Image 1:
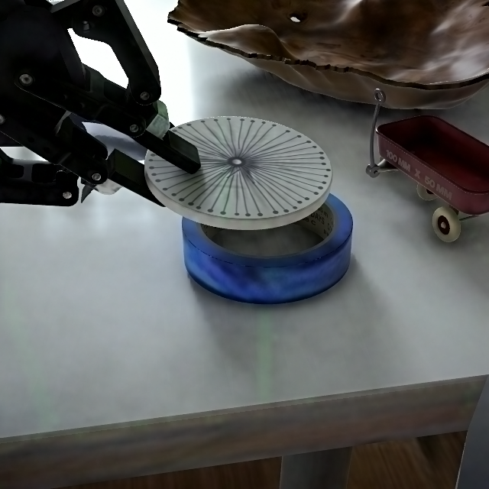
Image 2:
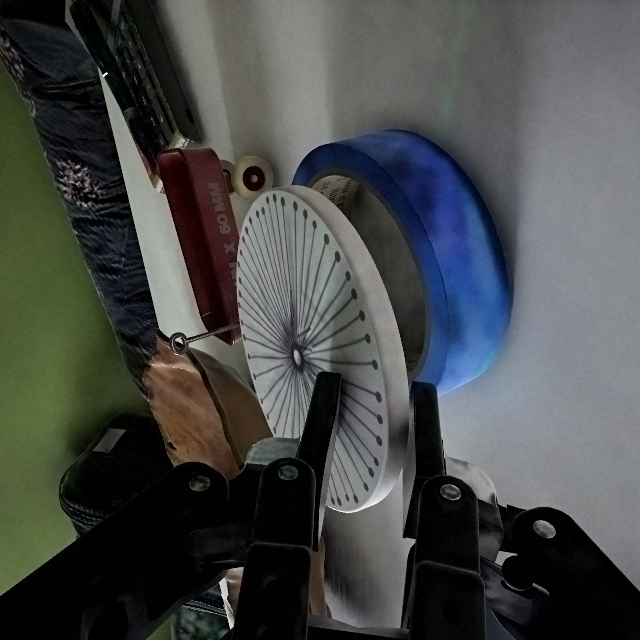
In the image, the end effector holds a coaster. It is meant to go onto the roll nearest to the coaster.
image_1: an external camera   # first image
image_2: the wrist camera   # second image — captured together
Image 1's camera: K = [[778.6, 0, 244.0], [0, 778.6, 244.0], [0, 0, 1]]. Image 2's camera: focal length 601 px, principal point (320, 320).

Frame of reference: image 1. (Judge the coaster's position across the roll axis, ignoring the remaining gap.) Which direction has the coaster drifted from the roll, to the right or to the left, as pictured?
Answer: It has drifted to the left.
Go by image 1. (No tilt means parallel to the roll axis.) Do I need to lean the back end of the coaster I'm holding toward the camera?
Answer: No.
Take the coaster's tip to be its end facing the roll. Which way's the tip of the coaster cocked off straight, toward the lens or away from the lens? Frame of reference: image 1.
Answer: Away
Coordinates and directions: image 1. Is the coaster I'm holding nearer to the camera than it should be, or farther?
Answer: It's farther than it should be.
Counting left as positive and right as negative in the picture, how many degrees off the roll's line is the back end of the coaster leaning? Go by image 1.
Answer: -5°
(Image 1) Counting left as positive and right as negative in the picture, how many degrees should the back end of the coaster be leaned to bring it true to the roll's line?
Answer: 5°
